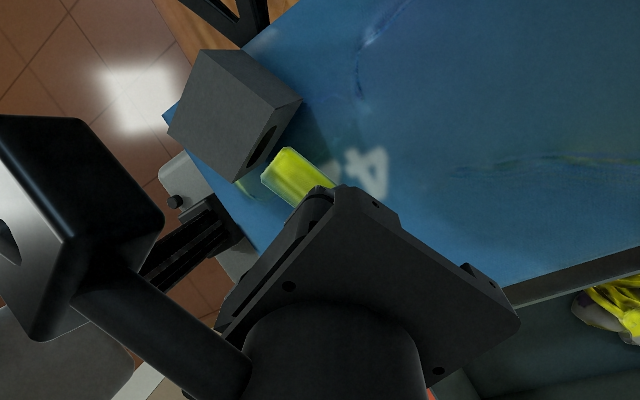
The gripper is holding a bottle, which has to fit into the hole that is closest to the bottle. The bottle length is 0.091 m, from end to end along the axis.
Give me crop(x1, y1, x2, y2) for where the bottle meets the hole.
crop(230, 110, 350, 230)
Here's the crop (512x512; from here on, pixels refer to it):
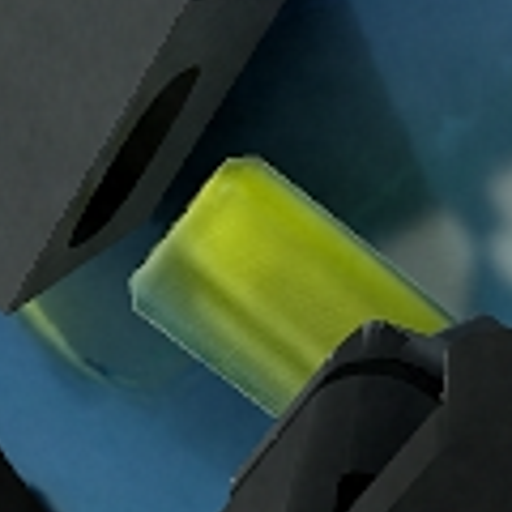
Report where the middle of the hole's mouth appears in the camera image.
(134, 159)
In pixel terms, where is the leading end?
(176, 220)
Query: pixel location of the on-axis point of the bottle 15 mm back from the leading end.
(266, 290)
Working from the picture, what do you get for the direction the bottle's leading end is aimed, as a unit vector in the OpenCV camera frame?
[-0.77, -0.60, -0.21]
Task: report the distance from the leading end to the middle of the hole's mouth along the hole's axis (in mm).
9.8
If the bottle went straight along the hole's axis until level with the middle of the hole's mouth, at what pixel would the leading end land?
(118, 174)
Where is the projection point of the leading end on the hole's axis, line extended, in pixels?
(191, 204)
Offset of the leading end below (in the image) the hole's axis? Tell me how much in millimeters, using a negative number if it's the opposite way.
2.9
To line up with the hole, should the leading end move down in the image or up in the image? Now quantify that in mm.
2.9 mm up
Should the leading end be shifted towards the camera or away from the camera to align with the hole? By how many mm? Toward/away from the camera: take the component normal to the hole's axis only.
Unclear from this view: probably between 5.0 mm towards and 6.0 mm away. A closer look or another angle would help.
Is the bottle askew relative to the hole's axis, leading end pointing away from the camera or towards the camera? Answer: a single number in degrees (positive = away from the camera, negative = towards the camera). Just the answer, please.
-11
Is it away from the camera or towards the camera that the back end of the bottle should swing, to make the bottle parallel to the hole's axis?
towards
